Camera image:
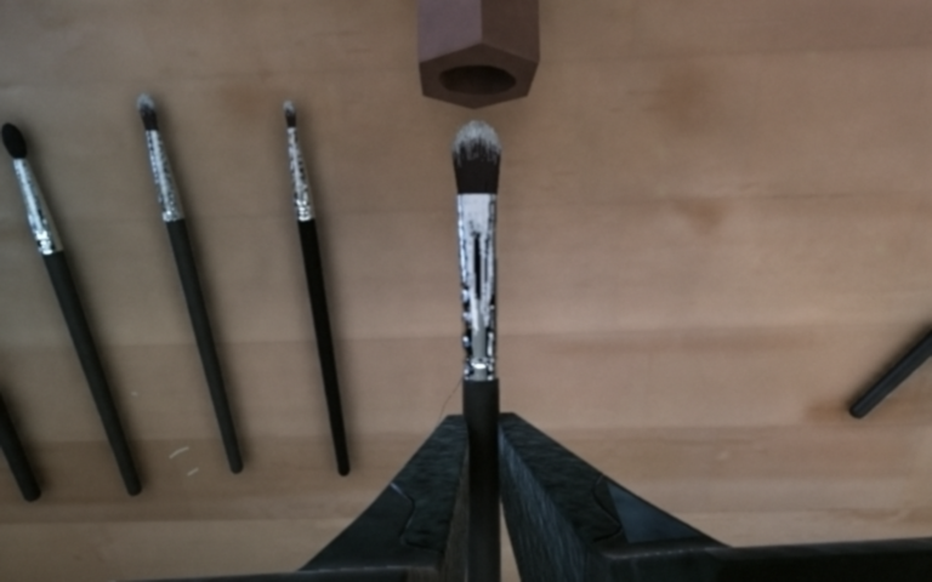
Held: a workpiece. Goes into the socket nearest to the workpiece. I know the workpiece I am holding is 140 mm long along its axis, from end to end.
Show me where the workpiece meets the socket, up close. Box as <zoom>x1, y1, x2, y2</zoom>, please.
<zoom>290, 0, 640, 350</zoom>
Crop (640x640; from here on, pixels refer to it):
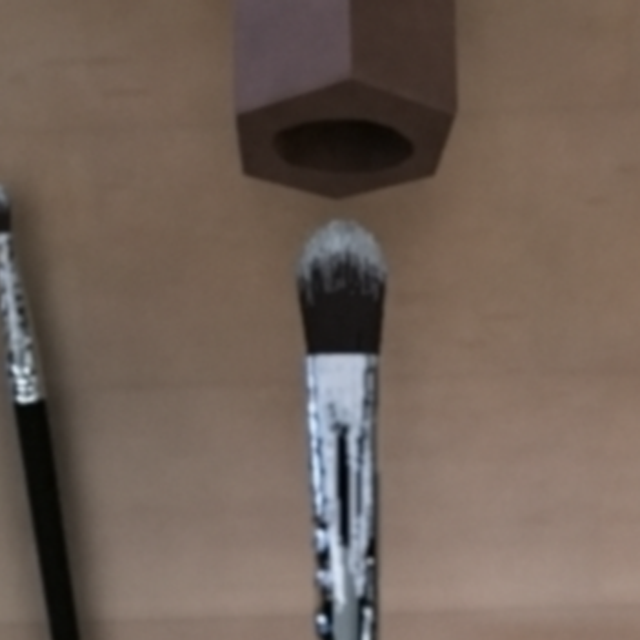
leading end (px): (339, 219)
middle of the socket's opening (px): (342, 147)
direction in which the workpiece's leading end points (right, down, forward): [-0.02, -1.00, -0.07]
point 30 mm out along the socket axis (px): (346, 411)
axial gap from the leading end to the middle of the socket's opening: 8 mm
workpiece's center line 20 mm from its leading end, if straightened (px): (342, 396)
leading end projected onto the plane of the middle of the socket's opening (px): (338, 147)
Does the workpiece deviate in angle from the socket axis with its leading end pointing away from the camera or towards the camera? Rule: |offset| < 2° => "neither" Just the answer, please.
towards
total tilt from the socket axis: 8°
